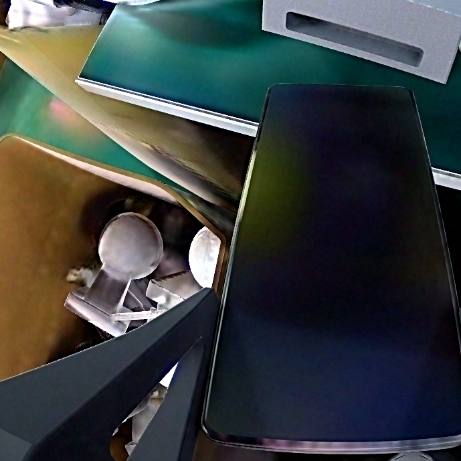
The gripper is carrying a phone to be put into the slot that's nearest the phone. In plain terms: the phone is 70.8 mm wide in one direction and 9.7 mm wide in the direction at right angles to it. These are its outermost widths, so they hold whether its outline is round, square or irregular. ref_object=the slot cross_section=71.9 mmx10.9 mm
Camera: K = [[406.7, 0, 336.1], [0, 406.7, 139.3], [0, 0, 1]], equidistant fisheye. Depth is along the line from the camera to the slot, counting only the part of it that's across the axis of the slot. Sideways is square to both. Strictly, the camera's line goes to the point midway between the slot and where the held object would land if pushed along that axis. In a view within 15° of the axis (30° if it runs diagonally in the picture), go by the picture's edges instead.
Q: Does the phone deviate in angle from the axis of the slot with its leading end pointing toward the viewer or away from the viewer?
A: Away
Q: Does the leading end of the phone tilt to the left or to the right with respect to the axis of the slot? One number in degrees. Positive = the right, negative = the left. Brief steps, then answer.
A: Leading end at (340, 91)
50 mm back along its center line: (340, 161)
If it were straight, that would be at (301, 157)
The difference has a component of 34.6 px to the right
At about 2.49 px/mm, that's 34.6 / 2.49 = 13.9 mm
Its rear end leans asin(13.9 / 50) = 16° that way, so its leading end points to the left
=> -16
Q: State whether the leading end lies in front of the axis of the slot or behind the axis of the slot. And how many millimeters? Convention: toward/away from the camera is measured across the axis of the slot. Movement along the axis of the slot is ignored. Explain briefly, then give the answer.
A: Leading end at (340, 91), slot at (352, 37)
Gap along the axis ≈ 16.1 mm
Pushed straight in, it lands at (350, 74)
Its miss has a component of 31.8 px away from the viewer
Scale that way ≈ 1.63 px/mm
Offset = 31.8 / 1.63 = 19.5 mm
=> 19.5 mm behind
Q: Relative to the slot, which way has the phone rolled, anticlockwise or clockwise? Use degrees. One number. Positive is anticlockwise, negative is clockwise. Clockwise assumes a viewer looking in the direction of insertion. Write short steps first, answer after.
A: Across its leading end, its midline runs from (273, 89) to (407, 93)
Matched to the slot, that would run from (273, 83) to (406, 99)
So it's rolled about 6° anticlockwise
=> 6
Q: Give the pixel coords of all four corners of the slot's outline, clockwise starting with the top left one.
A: (286, 10), (424, 49), (419, 68), (285, 29)
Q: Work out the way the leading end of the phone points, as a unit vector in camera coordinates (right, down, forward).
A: [0.01, -0.65, 0.76]
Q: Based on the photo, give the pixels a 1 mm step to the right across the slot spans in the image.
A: 2.0
